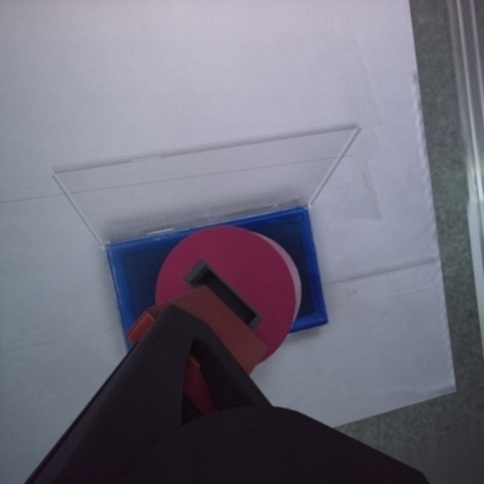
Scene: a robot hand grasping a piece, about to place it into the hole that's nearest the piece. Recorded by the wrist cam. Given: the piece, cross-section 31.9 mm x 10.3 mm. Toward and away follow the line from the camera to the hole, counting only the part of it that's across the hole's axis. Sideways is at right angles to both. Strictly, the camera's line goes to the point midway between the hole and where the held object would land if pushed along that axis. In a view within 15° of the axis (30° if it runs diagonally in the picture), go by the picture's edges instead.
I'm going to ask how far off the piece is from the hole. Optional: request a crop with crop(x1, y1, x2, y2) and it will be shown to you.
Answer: crop(140, 200, 350, 410)
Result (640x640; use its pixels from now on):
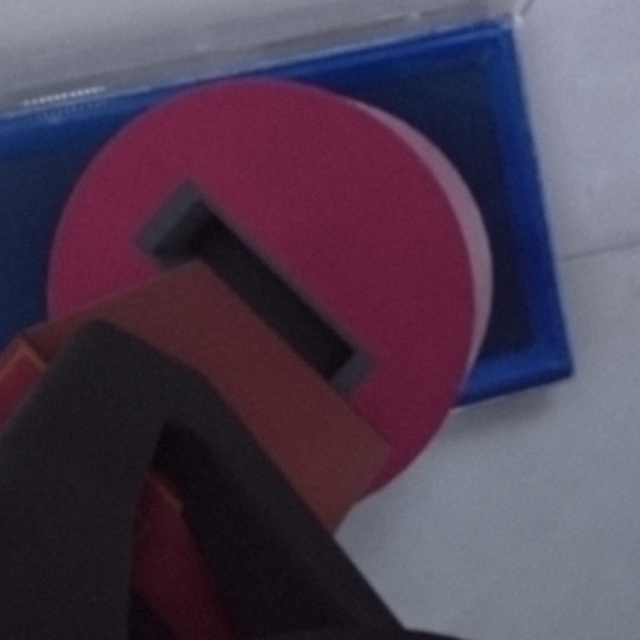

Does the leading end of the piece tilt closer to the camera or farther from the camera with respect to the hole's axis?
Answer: Closer

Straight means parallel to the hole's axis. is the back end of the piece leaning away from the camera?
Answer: yes
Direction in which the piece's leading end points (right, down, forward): [0.28, -0.04, 0.96]

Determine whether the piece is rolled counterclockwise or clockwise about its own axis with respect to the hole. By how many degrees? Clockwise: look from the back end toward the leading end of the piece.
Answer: 0°

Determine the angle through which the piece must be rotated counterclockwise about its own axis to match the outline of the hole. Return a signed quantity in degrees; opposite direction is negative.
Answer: 0
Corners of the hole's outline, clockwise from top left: (198, 197), (356, 351), (305, 406), (150, 251)
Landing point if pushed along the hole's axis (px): (319, 344)
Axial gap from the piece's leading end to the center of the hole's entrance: 27.8 mm
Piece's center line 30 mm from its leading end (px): (172, 458)
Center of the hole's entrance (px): (251, 300)
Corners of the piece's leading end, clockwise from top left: (204, 257), (395, 443), (340, 502), (153, 317)
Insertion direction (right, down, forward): [0.22, 0.04, 0.98]

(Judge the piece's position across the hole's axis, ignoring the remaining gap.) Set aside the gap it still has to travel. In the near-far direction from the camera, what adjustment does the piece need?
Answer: Move it farther from the camera.
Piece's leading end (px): (271, 378)

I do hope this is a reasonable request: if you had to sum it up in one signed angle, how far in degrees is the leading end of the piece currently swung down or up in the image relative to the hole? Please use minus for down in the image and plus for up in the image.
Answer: +2°

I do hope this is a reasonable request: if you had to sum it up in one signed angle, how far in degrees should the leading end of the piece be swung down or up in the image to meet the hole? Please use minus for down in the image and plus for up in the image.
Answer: -2°

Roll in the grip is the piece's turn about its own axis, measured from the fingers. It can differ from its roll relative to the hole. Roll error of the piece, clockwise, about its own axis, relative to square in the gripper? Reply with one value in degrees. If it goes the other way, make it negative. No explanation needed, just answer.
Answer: -1
